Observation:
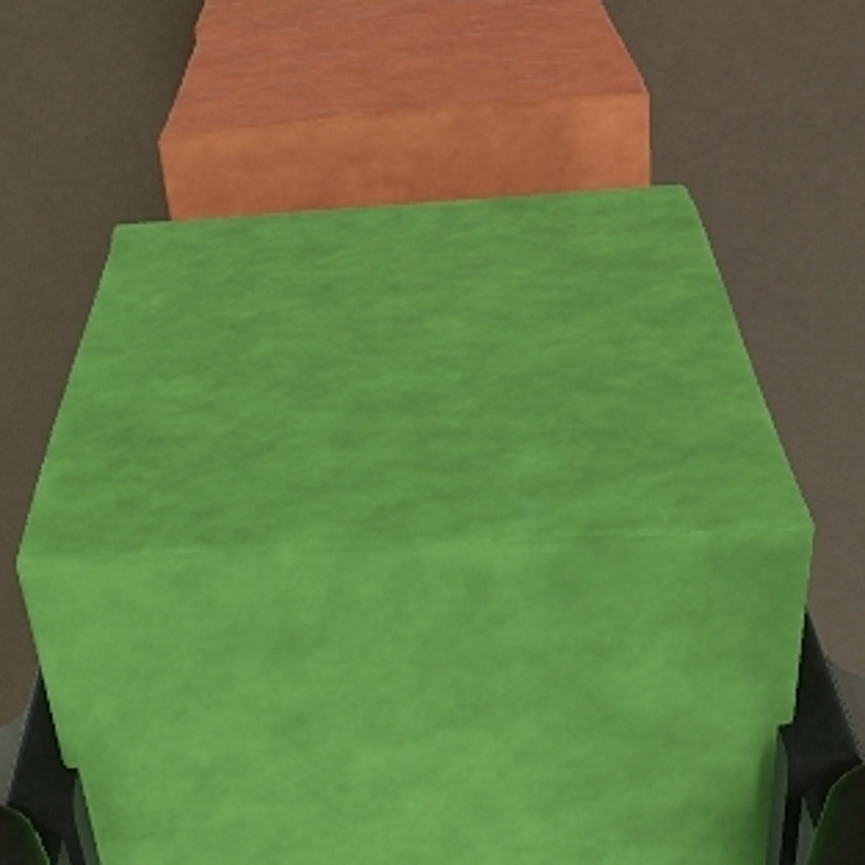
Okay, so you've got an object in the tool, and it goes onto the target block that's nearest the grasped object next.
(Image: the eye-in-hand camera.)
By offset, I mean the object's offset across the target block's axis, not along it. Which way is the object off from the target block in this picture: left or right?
left
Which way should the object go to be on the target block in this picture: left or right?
right
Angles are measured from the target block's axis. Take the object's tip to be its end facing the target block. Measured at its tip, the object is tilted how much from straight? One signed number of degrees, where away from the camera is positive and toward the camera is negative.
-5°
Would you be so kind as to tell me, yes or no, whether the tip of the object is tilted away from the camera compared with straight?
No
